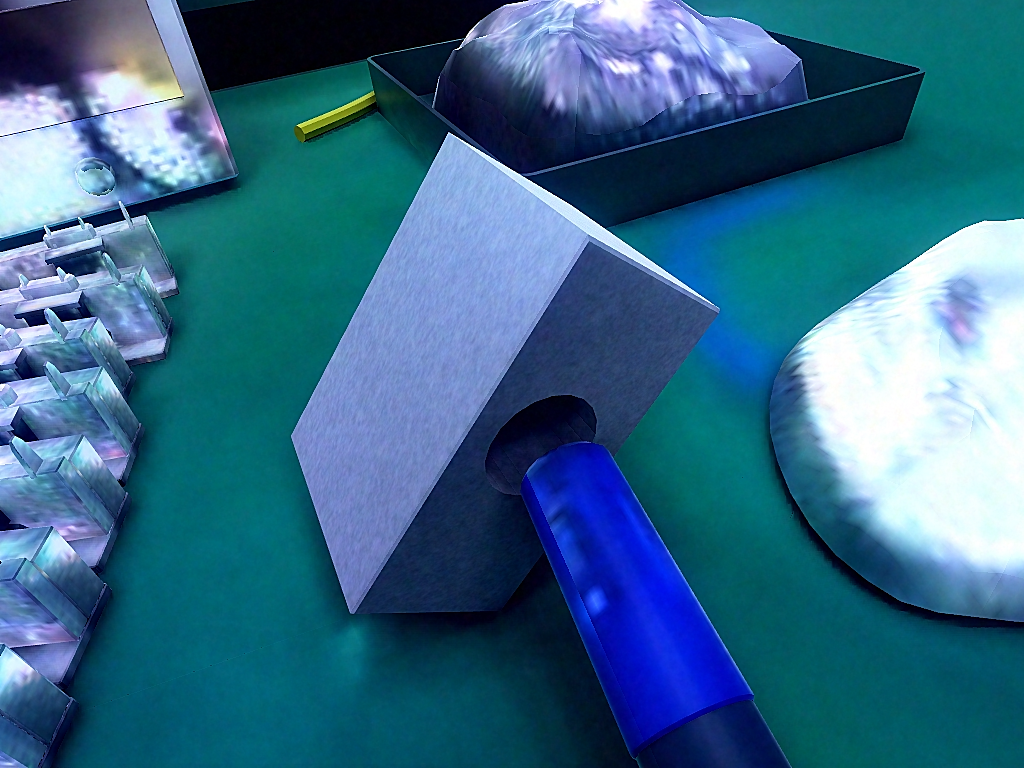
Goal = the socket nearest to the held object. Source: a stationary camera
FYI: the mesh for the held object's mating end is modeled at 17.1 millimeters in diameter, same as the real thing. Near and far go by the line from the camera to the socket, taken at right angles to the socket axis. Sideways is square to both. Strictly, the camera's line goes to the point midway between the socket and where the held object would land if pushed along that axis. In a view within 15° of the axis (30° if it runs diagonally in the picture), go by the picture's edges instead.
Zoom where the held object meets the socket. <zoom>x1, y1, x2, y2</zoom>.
<zoom>360, 228, 900, 768</zoom>
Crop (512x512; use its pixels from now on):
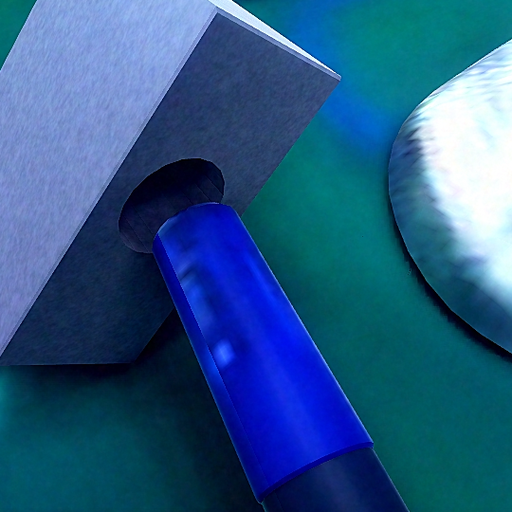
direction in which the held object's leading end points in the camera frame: [-0.34, -0.69, 0.63]
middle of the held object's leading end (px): (192, 229)
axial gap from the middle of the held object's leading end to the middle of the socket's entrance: 6.6 mm
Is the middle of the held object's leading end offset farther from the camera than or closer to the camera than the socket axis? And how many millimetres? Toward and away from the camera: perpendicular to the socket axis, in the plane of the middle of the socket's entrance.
0.1 mm closer
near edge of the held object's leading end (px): (176, 209)
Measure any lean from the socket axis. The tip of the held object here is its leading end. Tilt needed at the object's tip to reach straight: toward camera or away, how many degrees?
Away, 4°
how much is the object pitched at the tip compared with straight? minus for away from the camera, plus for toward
+4°
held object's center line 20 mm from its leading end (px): (242, 328)
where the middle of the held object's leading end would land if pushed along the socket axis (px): (174, 206)
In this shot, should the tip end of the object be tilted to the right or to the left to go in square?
It should be tilted to the left.
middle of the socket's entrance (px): (173, 207)
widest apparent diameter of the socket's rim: 120 px
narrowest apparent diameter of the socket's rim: 75 px
